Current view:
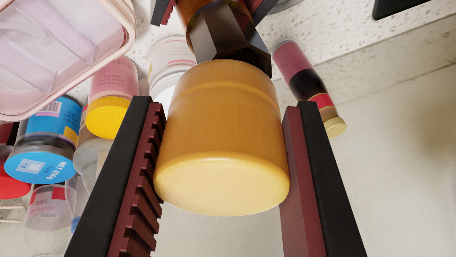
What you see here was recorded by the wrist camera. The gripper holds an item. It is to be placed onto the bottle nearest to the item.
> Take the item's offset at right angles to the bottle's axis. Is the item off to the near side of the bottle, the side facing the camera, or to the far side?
near
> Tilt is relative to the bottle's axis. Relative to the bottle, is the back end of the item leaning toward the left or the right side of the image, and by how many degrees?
Toward the left side, 15 degrees
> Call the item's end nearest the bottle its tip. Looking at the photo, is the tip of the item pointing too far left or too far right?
It's pointing too far right.
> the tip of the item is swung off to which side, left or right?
right
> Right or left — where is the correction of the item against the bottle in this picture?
Right
